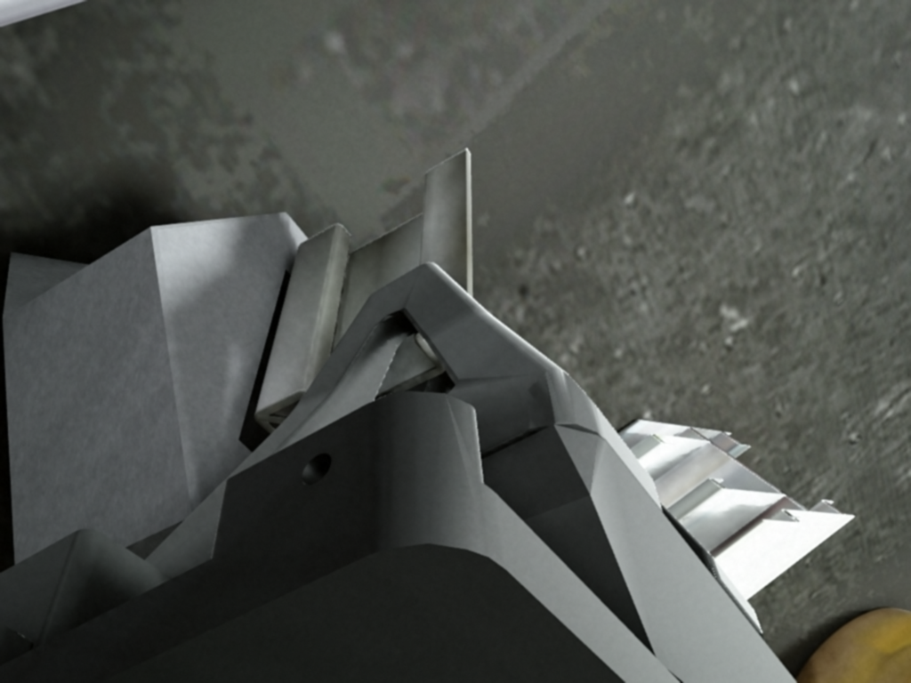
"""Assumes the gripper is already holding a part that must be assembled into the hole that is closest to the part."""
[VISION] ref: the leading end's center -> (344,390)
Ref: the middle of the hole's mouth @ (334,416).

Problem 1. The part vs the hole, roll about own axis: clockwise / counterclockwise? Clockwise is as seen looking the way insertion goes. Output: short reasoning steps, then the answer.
Across its leading end, its midline runs from (275,321) to (404,451)
Matched to the hole, that would run from (276,318) to (404,453)
So it's rolled about 2° counterclockwise
So: Counterclockwise

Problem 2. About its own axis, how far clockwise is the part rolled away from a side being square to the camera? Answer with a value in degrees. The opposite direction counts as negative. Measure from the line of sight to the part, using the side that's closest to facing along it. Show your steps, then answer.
Across its leading end, its midline runs from (275,321) to (404,451)
Square to the camera, that would run from (298,295) to (390,485)
So it's rolled about 35° counterclockwise
So: -35

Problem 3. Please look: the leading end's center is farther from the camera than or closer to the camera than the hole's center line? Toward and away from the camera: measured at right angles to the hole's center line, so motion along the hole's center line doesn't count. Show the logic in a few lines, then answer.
Leading end at (344,390), hole at (334,416)
Gap along the axis ≈ 2.9 mm
Pushed straight in, it lands at (333,395)
Its miss has a component of 8.6 px farther from the camera
Scale that way ≈ 2.04 px/mm
Offset = 8.6 / 2.04 = 4.2 mm
So: Farther

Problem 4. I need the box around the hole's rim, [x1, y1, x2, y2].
[238, 269, 400, 580]

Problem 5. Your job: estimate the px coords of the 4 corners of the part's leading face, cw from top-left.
(295,246), (409,372), (397,548), (250,416)

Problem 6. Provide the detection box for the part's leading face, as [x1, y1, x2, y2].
[250, 246, 409, 548]

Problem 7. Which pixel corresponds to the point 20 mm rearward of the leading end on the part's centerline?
(416,355)

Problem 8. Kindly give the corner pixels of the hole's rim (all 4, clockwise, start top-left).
(285,269), (400,400), (388,580), (238,439)

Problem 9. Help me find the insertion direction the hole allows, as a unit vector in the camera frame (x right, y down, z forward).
[-0.85, 0.42, 0.31]

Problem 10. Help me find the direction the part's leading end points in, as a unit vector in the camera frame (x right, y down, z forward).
[-0.84, 0.41, 0.35]

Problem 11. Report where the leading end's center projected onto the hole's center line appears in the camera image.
(345,411)

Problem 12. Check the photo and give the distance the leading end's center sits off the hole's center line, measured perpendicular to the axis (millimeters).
6.1
